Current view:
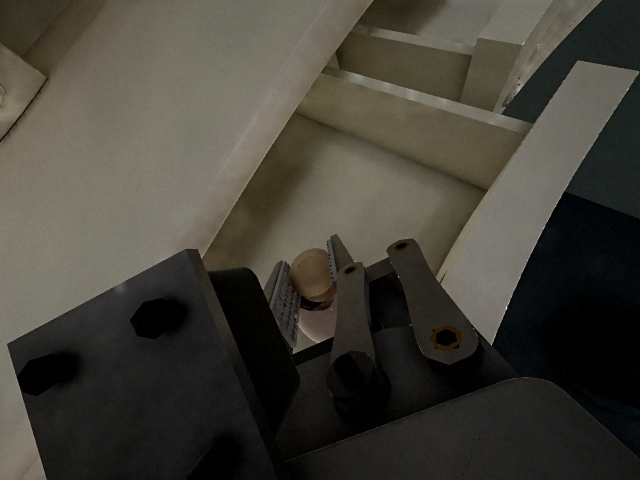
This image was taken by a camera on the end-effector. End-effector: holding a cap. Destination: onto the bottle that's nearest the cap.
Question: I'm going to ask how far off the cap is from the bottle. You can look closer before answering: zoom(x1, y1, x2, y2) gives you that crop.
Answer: zoom(250, 200, 380, 330)
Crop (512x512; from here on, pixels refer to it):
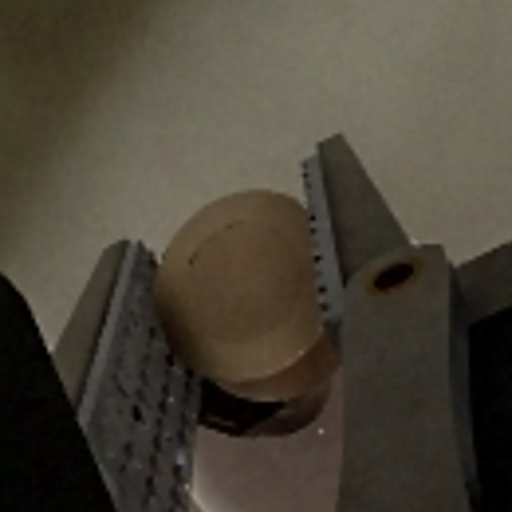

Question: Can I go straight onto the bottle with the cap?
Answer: No. Swing the cap's tail end 6.4 degrees toward the bottom of the picture and 5.3 degrees toward the viewer, pivoting on its leading end. Shift the cap 10.6 mm toward the bottom of the picture and 6.9 mm away from the viewer. Then slide it straight on.
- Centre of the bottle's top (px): (229, 362)
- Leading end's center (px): (275, 308)
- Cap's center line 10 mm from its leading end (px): (253, 289)
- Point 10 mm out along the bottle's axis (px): (207, 356)
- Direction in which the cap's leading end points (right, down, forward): [0.33, 0.41, 0.85]
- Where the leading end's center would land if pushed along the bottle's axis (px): (289, 315)
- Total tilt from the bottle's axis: 8.3 degrees
